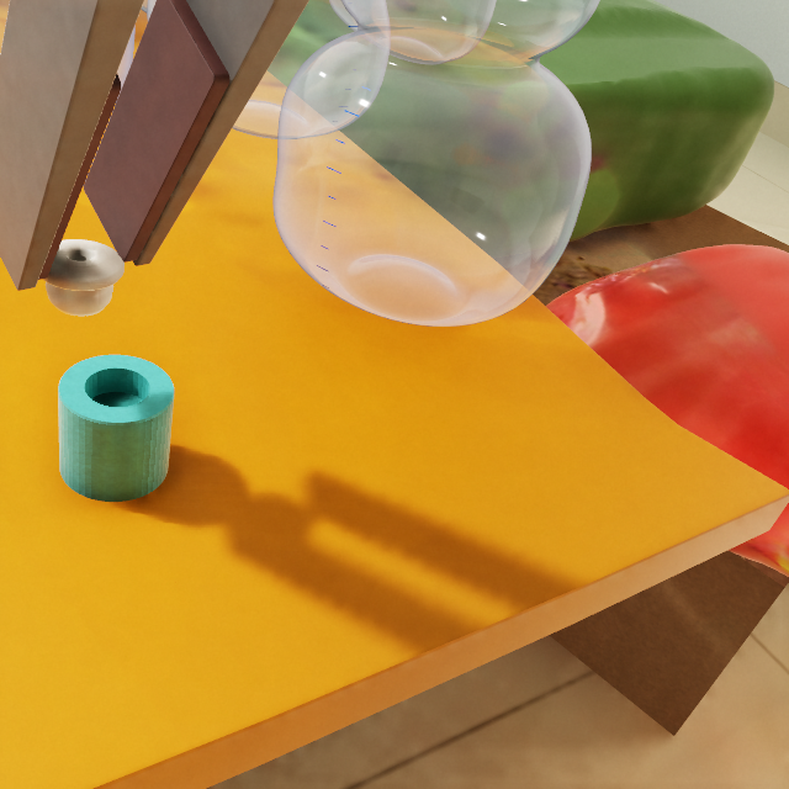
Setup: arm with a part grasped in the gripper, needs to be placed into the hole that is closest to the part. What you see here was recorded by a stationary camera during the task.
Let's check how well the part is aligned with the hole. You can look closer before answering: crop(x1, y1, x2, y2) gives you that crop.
crop(0, 210, 240, 450)
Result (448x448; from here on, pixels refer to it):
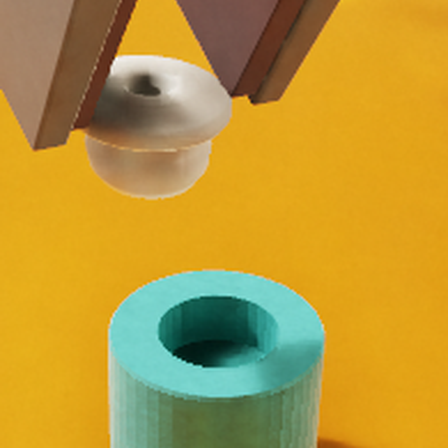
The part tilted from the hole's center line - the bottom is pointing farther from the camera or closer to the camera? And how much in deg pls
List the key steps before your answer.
If it were straight, the part would be seen about 57° from end-on
It's seen about 58° from end-on
Its rear end leans 58 - 57 = 1° farther from the camera, so its bottom points closer to the camera
Answer: Closer, 1°
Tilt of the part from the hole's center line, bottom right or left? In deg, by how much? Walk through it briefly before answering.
Bottom at (149, 174)
10 mm back along its center line: (148, 95)
If it were straight, that would be at (149, 96)
The difference has a component of 0.3 px left
At about 9.87 px/mm, that's 0.3 / 9.87 = 0.0 mm
Its rear end leans asin(0.0 / 10) = 0° that way
Answer: 0°
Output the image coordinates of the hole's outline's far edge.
(218, 295)
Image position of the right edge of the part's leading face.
(205, 176)
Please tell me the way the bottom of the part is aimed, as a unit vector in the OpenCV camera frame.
[-0.21, 0.79, 0.58]
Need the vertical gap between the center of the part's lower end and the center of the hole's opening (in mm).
21.5 mm
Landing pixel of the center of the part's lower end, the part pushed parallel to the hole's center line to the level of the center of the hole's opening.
(148, 325)
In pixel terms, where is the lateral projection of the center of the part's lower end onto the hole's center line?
(224, 181)
